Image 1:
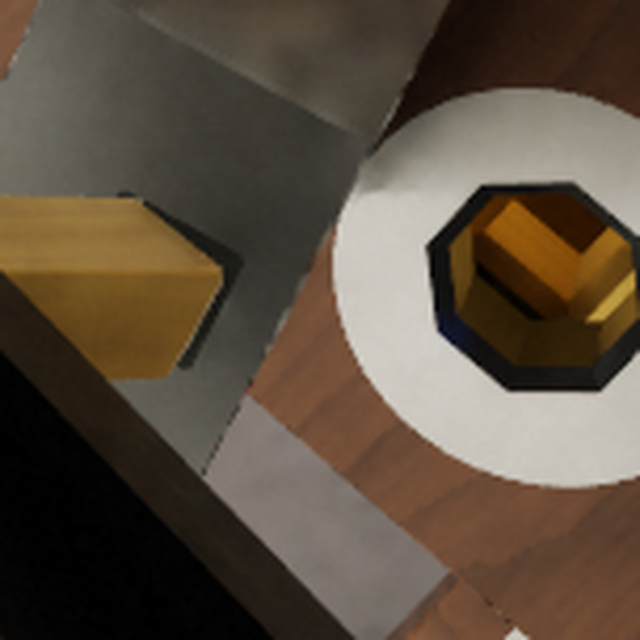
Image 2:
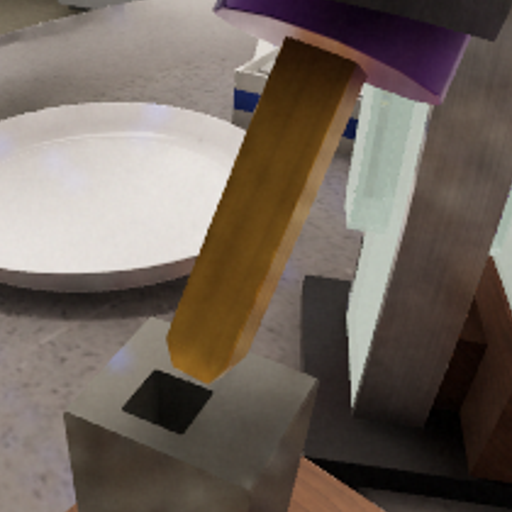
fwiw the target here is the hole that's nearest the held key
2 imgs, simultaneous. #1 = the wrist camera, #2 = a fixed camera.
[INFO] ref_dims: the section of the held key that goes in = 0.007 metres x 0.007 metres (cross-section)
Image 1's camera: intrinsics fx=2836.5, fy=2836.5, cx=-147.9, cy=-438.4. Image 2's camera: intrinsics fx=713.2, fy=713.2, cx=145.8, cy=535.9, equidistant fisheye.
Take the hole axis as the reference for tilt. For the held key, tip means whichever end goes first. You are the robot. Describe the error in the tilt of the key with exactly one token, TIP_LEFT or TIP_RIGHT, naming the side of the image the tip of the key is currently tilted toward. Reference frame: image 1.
TIP_RIGHT

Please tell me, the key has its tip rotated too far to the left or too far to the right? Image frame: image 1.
Too far to the right.

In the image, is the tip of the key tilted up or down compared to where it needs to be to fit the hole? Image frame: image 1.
down

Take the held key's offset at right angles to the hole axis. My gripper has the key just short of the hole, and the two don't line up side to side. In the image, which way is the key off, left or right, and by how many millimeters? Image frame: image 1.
Right, 3 mm

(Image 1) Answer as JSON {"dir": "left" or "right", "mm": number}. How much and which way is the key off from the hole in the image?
{"dir": "right", "mm": 3}

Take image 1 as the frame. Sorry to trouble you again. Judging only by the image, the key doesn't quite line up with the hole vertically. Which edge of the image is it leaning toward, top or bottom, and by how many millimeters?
Top, 3 mm
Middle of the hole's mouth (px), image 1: (155, 280)
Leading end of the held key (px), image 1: (179, 286)
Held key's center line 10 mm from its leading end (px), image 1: (72, 289)
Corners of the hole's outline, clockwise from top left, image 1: (121, 187), (246, 257), (189, 372), (65, 301)
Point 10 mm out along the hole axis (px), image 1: (109, 349)
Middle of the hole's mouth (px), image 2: (168, 400)
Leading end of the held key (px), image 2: (197, 372)
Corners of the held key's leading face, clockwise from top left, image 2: (162, 366), (183, 354), (229, 378), (211, 391)
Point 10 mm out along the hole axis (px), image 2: (169, 334)
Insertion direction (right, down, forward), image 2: [0.01, 0.56, 0.83]
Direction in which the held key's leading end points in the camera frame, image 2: [-0.32, 0.76, 0.56]
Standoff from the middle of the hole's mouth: 8 mm
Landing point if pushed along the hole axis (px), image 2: (194, 423)
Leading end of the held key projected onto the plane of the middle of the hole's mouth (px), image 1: (212, 233)

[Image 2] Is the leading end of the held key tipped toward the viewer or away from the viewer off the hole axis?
Toward

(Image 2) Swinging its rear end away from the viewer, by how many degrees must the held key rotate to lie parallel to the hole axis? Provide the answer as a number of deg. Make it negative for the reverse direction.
-21
